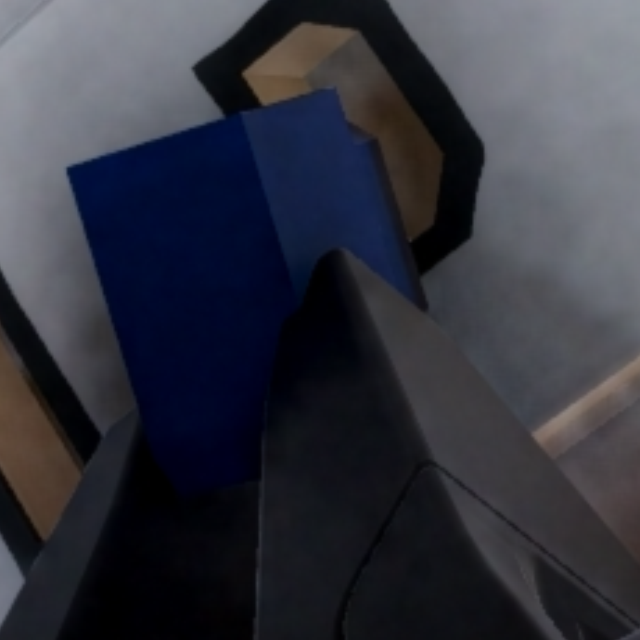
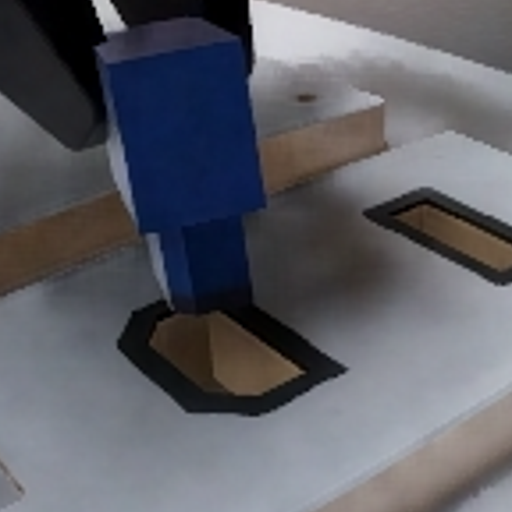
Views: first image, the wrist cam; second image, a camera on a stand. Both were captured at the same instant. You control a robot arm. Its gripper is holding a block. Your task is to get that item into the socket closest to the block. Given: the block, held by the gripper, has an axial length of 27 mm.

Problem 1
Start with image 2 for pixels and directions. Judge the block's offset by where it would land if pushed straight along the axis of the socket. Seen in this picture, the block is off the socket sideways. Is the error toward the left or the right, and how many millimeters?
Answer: Toward the left, 1.1 mm
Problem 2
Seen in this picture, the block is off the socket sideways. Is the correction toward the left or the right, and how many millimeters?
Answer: Toward the right, 1.1 mm
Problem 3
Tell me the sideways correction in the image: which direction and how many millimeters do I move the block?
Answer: Right, 1.1 mm
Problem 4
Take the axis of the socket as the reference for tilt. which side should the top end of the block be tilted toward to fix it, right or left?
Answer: right
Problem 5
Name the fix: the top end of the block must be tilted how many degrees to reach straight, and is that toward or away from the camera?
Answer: 7 degrees toward the camera
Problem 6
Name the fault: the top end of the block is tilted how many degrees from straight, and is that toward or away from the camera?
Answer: 7 degrees away from the camera
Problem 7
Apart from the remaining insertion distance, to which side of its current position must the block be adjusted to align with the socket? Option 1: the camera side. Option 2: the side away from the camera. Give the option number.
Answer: 1
